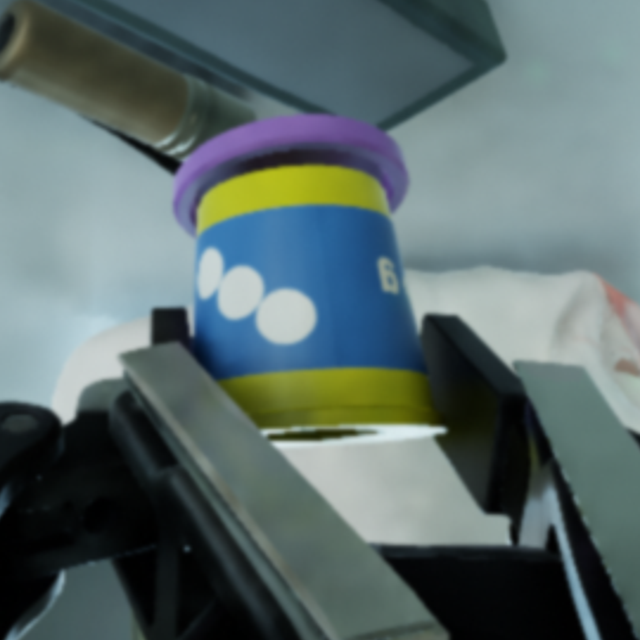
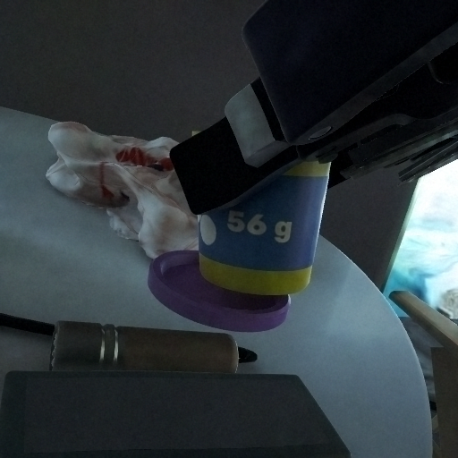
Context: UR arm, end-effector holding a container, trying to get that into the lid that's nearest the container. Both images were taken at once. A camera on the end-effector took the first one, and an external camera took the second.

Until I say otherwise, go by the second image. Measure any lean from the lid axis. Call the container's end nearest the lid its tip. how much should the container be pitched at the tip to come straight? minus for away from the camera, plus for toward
-4°

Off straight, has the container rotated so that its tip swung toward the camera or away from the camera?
Toward the camera

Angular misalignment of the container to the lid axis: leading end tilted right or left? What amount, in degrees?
right, 9°

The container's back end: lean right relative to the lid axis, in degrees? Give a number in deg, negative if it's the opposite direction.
-9

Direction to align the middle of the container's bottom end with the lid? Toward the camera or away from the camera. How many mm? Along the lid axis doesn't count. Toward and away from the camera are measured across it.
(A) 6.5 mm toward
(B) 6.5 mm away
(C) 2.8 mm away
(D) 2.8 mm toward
C
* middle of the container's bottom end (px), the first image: (289, 199)
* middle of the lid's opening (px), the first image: (289, 204)
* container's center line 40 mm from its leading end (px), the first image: (308, 399)
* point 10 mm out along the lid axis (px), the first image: (294, 245)
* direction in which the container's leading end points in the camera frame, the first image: [-0.03, -0.93, 0.36]
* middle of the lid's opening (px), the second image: (222, 278)
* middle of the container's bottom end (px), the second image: (253, 277)
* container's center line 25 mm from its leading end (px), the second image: (262, 205)
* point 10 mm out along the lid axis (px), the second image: (229, 252)
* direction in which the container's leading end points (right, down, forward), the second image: [-0.10, 0.98, 0.20]
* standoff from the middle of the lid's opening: 4.8 mm
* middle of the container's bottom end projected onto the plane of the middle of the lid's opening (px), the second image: (250, 290)
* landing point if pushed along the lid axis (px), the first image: (286, 179)
